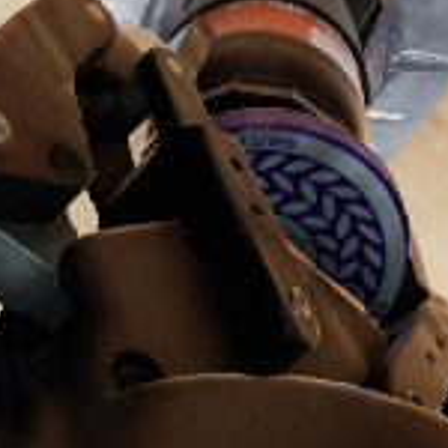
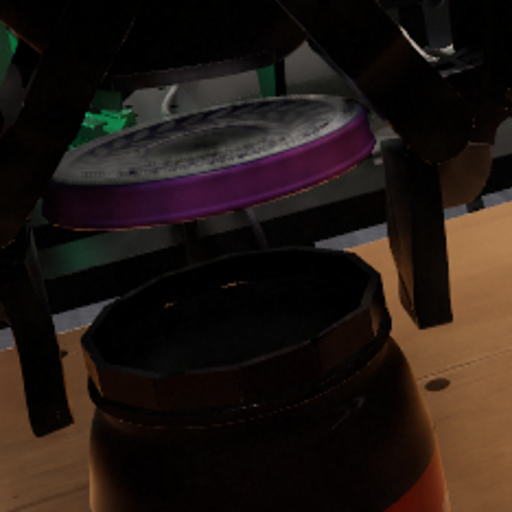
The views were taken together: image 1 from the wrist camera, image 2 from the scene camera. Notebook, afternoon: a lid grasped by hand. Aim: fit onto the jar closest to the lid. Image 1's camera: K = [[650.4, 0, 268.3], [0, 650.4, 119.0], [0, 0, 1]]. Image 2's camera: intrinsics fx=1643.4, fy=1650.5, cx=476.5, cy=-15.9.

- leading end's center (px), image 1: [262, 243]
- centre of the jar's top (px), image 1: [248, 195]
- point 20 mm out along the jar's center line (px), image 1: [243, 237]
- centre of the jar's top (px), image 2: [232, 305]
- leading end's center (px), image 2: [211, 175]
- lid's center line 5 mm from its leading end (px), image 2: [206, 151]
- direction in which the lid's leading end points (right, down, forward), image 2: [0.17, 0.98, 0.14]
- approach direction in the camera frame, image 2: [0.16, 0.96, 0.22]
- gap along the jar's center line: 26 mm
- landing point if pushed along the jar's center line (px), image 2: [236, 294]
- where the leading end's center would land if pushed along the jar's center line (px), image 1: [266, 187]

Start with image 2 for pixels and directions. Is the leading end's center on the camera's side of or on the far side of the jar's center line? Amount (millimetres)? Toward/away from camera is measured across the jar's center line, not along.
5 mm to the far side

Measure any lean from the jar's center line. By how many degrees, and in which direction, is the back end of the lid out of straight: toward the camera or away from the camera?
5°, away from the camera

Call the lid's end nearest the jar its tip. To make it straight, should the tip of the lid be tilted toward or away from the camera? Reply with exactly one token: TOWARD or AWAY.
AWAY

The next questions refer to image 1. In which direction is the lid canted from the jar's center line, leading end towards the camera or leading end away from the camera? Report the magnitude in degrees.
3° away

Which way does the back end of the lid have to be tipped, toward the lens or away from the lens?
Away from the lens
